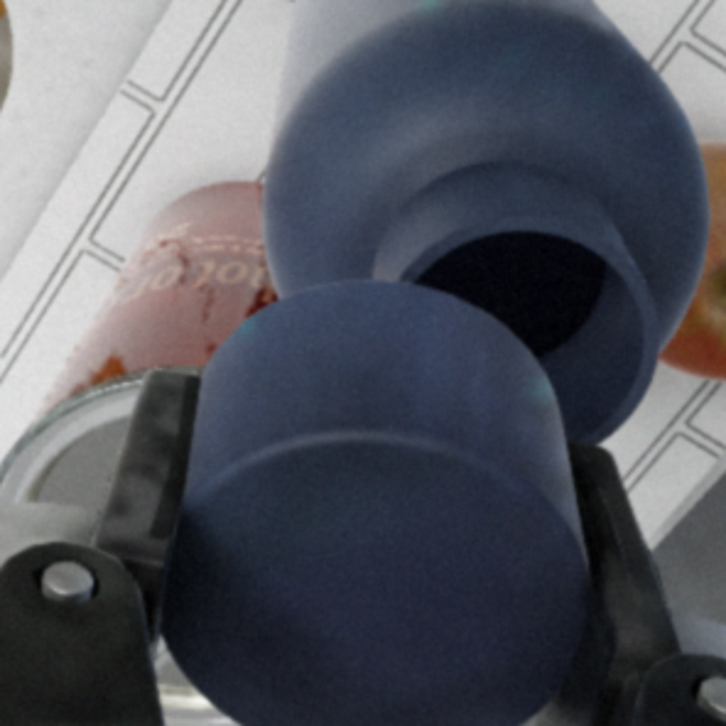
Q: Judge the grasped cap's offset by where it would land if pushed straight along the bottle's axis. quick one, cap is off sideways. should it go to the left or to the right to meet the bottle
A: to the right
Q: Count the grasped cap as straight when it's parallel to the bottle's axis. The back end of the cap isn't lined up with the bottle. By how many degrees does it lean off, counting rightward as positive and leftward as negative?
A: -3°
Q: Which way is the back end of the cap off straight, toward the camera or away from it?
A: Away from the camera, by 6°.
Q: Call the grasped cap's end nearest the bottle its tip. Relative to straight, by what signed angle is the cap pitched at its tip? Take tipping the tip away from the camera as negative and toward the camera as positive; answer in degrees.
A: +6°
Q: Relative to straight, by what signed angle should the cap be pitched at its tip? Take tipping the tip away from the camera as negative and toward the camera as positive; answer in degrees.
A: -6°
